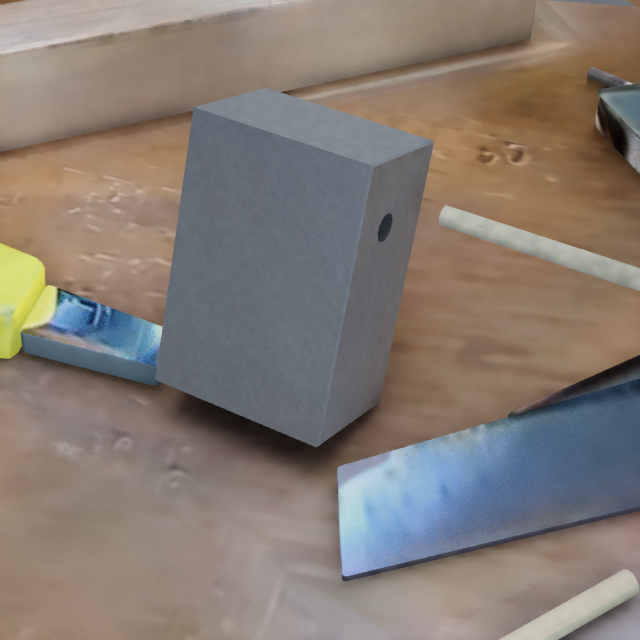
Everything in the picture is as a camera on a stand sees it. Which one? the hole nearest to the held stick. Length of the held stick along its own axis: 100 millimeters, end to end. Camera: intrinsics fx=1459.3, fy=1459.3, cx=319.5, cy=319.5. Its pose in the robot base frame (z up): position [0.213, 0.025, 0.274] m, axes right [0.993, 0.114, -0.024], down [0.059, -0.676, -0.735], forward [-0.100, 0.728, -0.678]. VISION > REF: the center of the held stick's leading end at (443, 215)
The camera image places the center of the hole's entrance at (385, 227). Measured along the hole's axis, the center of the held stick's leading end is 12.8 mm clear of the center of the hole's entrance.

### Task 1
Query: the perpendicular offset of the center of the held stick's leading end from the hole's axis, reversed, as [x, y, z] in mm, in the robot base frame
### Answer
[-1.8, -4.0, -5.6]
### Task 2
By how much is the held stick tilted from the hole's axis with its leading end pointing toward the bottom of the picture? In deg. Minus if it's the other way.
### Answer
0
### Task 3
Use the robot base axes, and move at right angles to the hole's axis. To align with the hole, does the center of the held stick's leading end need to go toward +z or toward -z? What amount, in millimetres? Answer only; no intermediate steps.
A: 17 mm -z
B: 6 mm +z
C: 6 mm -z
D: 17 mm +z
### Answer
C
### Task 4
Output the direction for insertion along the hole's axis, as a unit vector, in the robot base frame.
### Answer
[-0.91, 0.40, 0.00]
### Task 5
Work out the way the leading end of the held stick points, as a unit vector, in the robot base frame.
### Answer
[-0.92, 0.40, 0.00]
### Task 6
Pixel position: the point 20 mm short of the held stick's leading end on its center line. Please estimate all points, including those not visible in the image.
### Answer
(522, 241)
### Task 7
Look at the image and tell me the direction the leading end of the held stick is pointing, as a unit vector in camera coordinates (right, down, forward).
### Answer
[-0.86, -0.32, 0.39]
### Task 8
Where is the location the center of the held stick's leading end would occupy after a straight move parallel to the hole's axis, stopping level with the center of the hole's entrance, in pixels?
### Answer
(394, 198)
